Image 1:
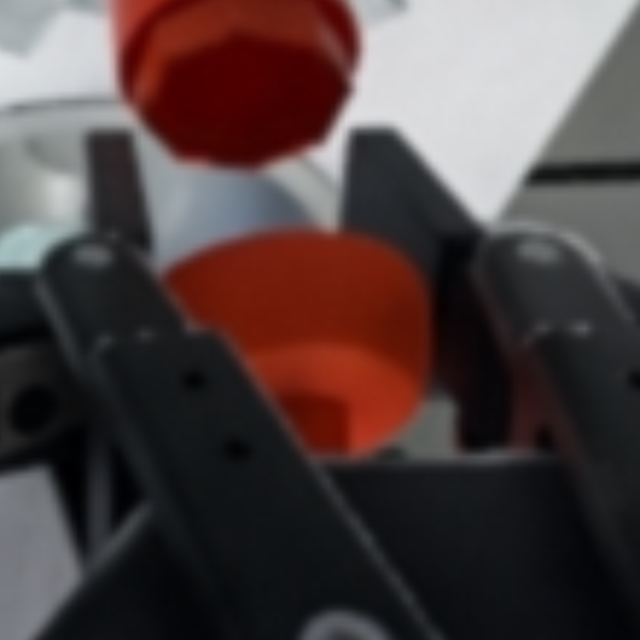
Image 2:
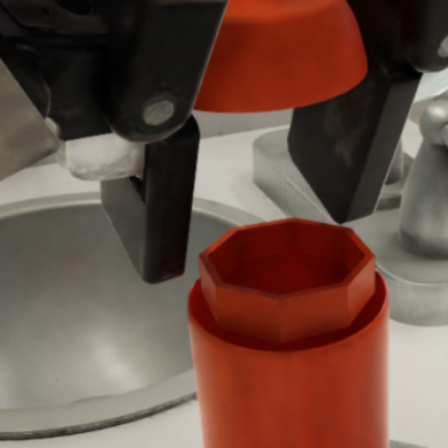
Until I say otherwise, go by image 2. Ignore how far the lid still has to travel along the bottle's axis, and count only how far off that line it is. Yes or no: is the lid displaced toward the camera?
No
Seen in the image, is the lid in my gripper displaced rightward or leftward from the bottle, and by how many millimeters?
Leftward, 3.4 mm
